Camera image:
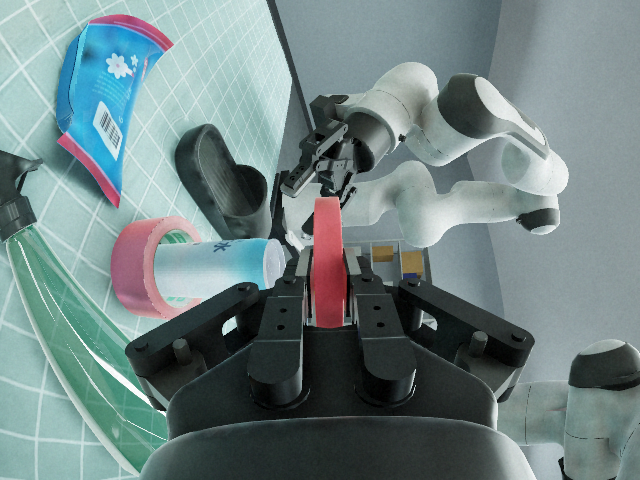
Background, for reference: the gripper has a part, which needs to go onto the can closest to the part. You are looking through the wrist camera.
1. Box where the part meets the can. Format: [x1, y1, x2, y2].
[170, 170, 370, 370]
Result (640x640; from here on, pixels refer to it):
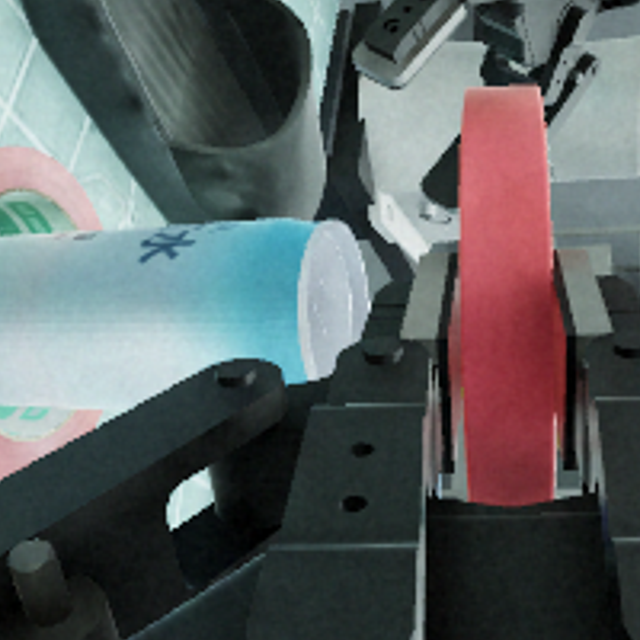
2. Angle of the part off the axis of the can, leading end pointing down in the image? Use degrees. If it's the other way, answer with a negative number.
-1
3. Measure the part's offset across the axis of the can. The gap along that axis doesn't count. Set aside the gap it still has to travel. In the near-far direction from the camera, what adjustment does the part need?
Move it farther from the camera.
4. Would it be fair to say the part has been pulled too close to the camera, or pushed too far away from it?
pulled
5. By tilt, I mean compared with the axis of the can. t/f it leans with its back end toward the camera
false
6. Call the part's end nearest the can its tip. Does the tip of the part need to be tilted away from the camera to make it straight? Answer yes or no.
yes
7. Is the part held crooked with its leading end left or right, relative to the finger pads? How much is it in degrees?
89° left
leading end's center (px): [472, 317]
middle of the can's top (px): [341, 315]
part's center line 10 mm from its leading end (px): [520, 316]
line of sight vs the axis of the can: 71°
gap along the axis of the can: 40.9 mm
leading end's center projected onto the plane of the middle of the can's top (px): [292, 322]
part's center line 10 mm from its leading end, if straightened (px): [519, 316]
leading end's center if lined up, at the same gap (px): [498, 310]
